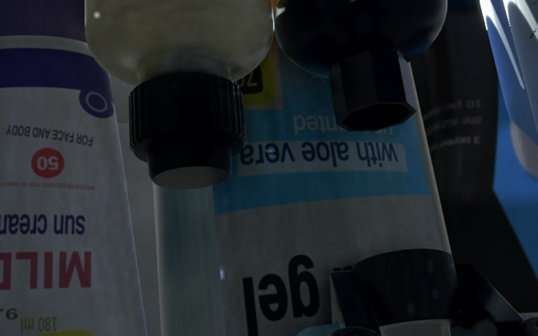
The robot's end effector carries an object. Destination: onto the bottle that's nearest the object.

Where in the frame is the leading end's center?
[401, 261]

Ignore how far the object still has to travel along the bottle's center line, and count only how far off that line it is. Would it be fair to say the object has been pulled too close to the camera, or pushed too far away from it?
pushed

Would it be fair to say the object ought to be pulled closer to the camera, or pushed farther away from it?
pulled

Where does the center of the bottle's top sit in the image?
[376, 117]

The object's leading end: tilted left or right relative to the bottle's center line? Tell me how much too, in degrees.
0°

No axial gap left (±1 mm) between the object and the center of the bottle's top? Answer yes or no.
no

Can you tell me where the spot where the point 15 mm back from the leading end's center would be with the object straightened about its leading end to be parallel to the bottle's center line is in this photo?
[411, 320]

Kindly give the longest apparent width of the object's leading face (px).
101 px

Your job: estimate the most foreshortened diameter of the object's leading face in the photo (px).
24 px

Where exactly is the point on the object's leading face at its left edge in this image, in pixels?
[351, 268]

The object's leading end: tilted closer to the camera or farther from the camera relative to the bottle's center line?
farther

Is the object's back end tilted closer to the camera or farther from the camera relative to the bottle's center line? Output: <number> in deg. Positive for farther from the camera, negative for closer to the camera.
-6

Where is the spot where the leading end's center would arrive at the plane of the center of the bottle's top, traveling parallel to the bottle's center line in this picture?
[378, 134]

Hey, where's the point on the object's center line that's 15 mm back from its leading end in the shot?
[411, 319]

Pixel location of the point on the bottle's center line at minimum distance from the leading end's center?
[400, 254]
